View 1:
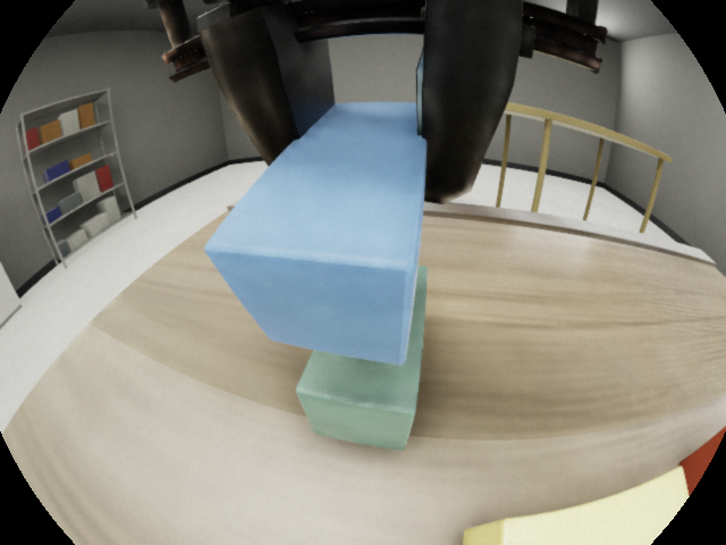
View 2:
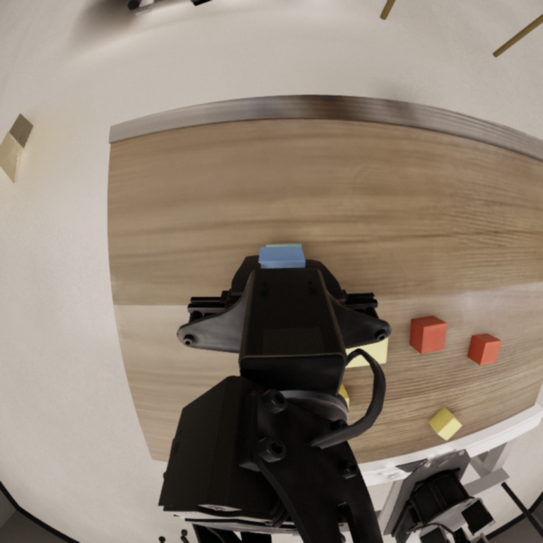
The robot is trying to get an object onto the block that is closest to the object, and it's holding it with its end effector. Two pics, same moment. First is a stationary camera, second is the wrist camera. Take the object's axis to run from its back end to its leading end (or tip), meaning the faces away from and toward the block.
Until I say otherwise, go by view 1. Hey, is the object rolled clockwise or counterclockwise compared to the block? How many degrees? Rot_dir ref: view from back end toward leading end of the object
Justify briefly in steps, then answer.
Across its leading end, its midline runs from (313, 239) to (420, 249)
Matched to the block, that would run from (313, 239) to (420, 248)
So it's rolled about 1° clockwise
Answer: 1 degree clockwise
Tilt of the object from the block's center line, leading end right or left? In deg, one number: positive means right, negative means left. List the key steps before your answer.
Leading end at (364, 243)
20 mm back along its center line: (356, 175)
If it were straight, that would be at (362, 166)
The difference has a component of 4.8 px left
At about 4.6 px/mm, that's 4.8 / 4.6 = 1.0 mm
Its back end leans asin(1.0 / 20) = 3° that way, so its leading end points right
Answer: 3
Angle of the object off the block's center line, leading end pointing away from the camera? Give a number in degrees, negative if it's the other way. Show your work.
If it were straight, the object would be seen about 62° from end-on
It's seen about 46° from end-on
Its back end leans 62 - 46 = 16° toward the camera, so its leading end points away from the camera
Answer: 16
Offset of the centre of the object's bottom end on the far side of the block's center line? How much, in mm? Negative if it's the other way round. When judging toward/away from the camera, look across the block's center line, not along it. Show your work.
Leading end at (364, 243), block at (376, 314)
Gap along the axis ≈ 23.8 mm
Pushed straight on, it lands at (367, 312)
Its miss has a component of 2.0 px away from the camera
Scale that way ≈ 2.21 px/mm
Offset = 2.0 / 2.21 = 0.9 mm
Answer: 0.9
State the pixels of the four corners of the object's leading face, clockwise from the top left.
(343, 179), (425, 183), (404, 367), (269, 341)
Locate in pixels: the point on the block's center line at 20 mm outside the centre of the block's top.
(376, 258)
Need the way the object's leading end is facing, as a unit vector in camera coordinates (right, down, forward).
[0.09, 0.63, 0.77]
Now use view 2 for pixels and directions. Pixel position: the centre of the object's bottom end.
(281, 286)
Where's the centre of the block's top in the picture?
(284, 281)
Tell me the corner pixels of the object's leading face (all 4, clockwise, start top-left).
(260, 246), (301, 245), (299, 320), (263, 321)
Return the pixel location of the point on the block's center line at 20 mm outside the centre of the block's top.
(285, 285)
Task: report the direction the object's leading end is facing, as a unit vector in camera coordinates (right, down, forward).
[0.01, -0.40, 0.92]
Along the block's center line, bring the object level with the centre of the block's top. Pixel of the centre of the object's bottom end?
(280, 281)
